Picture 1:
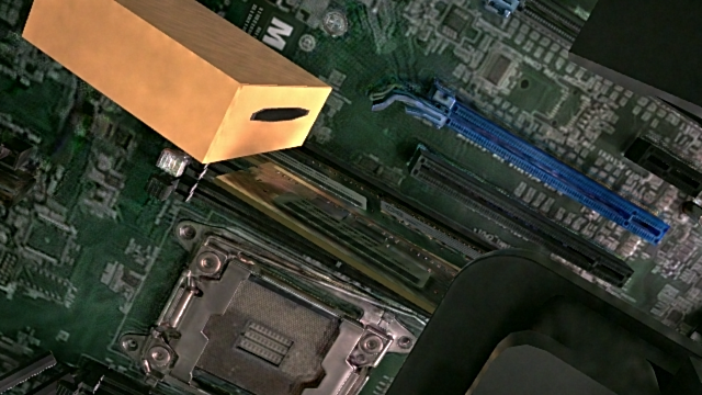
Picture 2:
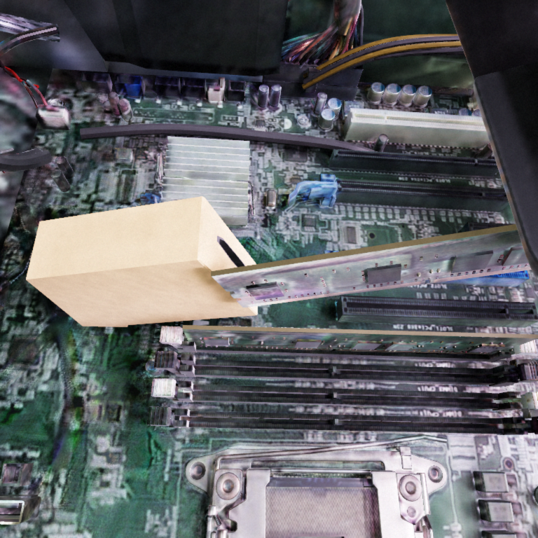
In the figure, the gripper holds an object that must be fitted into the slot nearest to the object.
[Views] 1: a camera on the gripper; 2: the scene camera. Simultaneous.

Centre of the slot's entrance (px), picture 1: (283, 114)
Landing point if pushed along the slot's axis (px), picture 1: (238, 167)
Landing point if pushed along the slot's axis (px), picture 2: (223, 292)

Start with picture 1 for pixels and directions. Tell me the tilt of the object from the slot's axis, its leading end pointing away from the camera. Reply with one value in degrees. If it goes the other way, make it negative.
0

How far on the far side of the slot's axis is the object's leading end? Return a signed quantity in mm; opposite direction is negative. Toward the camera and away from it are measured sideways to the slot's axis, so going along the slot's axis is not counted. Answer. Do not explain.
-5
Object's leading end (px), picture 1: (244, 170)
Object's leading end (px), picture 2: (228, 291)
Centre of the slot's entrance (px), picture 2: (236, 260)
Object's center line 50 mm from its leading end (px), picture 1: (411, 269)
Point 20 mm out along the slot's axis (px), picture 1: (343, 154)
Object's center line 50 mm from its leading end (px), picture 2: (391, 268)

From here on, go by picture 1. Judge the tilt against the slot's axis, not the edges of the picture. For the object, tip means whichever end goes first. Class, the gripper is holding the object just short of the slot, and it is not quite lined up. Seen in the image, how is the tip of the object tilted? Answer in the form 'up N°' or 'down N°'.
down 4°

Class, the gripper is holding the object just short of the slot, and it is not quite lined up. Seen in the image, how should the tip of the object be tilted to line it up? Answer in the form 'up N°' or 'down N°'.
up 4°
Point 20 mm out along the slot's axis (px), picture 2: (291, 254)
